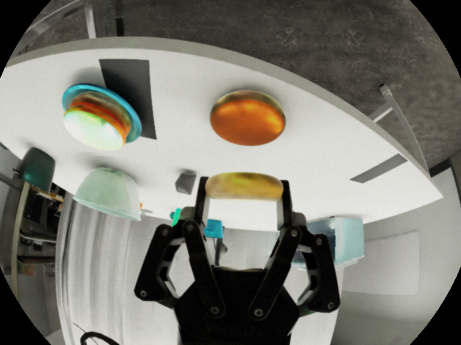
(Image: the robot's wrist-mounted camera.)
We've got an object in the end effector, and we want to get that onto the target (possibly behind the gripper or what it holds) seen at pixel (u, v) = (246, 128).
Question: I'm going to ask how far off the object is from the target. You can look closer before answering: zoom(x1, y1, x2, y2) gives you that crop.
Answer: zoom(180, 70, 350, 240)
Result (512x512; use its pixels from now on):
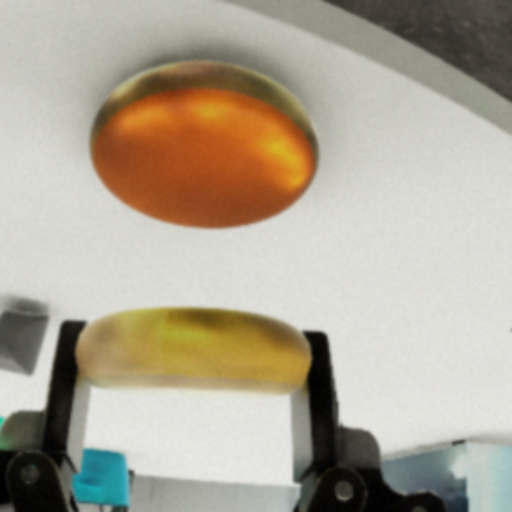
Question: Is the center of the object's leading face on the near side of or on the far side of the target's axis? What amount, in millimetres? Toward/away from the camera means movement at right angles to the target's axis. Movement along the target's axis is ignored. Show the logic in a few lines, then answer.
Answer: Leading end at [197, 324], target at [201, 175]
Gap along the axis ≈ 38.0 mm
Pushed straight on, it lands at [201, 210]
Its miss has a component of 34.8 px to the far side
Scale that way ≈ 2.05 px/mm
Offset = 34.8 / 2.05 = 17.0 mm
So: Far side, 17.0 mm
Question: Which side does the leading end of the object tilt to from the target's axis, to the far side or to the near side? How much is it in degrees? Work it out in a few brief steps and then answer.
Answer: If it were straight, the object would be seen about 67° from end-on
It's seen about 79° from end-on
Its tail end leans 79 - 67 = 12° to the far side, so its leading end points to the near side
So: Near side, 12°
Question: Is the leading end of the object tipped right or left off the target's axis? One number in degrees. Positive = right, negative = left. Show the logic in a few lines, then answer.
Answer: Leading end at [197, 324]
10 mm back along its center line: [196, 360]
If it were straight, that would be at [196, 359]
The difference has a component of 0.0 px left
At about 3.74 px/mm, that's 0.0 / 3.74 = 0.0 mm
Its tail end leans asin(0.0 / 10) = 0° that way
So: 0
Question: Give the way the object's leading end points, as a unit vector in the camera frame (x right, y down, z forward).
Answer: [0.06, -0.98, 0.21]
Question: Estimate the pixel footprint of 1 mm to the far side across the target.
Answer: 2.2
